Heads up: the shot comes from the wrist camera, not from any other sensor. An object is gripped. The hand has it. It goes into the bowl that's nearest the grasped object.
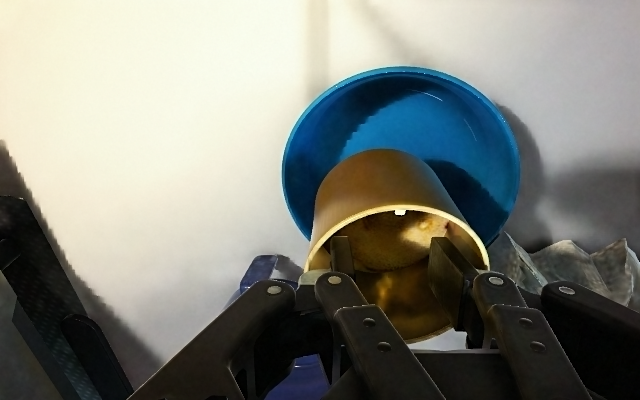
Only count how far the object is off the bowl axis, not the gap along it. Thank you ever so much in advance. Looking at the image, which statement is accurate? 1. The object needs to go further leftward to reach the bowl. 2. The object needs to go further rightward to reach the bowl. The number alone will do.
2
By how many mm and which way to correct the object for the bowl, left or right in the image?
7.3 mm right
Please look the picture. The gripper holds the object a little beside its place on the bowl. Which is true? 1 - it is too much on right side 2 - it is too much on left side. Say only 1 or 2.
2
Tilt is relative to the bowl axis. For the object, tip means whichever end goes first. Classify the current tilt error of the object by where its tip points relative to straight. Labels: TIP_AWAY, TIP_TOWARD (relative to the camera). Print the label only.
TIP_TOWARD
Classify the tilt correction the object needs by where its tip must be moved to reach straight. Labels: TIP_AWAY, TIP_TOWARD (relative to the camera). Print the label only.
TIP_AWAY
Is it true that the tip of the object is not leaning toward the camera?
No
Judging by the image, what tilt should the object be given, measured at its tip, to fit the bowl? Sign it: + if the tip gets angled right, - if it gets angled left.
9°
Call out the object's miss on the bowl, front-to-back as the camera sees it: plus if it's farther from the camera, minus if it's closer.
+8.2 mm
